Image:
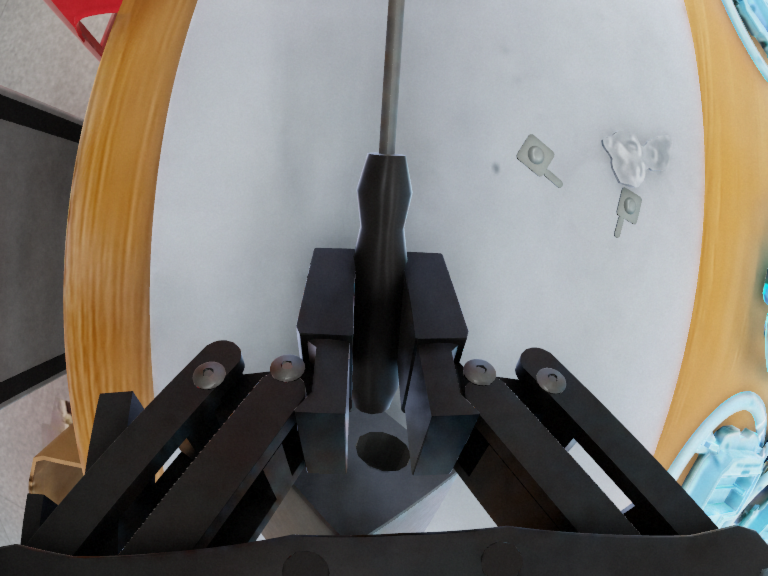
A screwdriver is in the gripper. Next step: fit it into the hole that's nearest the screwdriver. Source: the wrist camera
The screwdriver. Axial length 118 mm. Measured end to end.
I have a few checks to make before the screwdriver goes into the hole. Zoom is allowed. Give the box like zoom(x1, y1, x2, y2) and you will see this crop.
zoom(190, 220, 490, 520)
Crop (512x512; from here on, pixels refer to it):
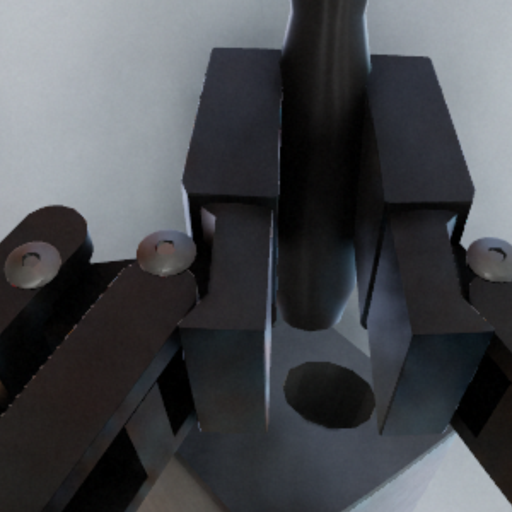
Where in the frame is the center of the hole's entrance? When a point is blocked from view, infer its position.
(330, 393)
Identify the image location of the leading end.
(310, 315)
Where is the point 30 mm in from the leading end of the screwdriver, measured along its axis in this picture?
(323, 88)
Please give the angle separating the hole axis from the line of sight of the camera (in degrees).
48°
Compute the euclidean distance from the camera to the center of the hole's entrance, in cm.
8.8 cm
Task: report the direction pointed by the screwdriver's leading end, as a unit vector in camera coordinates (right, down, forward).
[-0.06, 0.91, 0.42]
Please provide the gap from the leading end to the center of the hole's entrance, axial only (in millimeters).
11.0 mm
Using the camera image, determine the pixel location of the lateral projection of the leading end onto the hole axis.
(352, 331)
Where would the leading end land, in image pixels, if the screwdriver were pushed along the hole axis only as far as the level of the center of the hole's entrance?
(290, 377)
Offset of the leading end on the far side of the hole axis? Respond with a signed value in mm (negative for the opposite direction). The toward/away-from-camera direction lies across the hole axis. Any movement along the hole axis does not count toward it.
0.5
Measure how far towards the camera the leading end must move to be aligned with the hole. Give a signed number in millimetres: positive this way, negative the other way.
0.5
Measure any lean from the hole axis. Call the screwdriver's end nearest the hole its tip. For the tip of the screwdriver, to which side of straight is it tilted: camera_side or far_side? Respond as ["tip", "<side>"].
["tip", "far_side"]
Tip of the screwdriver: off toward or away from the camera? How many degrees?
Away, 7°
